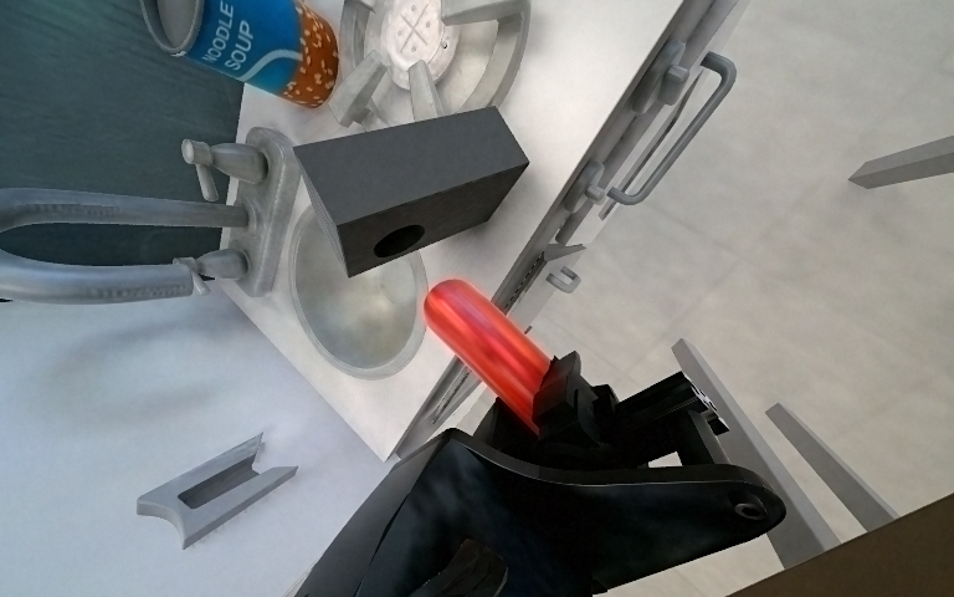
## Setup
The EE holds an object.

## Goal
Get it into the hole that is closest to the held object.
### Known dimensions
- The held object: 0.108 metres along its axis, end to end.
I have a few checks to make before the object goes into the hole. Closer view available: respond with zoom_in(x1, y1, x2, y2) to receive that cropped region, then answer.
zoom_in(240, 160, 590, 510)
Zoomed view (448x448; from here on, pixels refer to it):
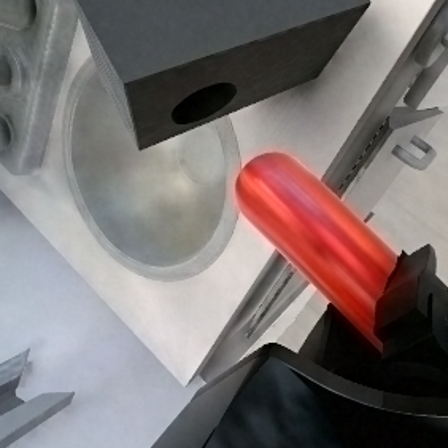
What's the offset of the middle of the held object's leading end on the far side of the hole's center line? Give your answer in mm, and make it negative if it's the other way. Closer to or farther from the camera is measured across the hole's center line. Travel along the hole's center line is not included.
-12.7
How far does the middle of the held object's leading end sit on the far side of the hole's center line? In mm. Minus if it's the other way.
-12.7
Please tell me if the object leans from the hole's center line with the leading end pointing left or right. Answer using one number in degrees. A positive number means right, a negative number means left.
-15.4
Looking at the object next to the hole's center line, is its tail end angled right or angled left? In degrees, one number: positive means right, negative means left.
15.4
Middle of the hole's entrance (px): (204, 104)
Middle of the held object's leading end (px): (246, 164)
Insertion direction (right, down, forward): [-0.50, -0.86, 0.06]
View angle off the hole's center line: 69.6°
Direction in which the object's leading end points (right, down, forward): [-0.71, -0.70, 0.03]
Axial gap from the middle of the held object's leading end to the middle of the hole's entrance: 29.3 mm
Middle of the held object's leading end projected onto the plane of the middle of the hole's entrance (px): (203, 89)
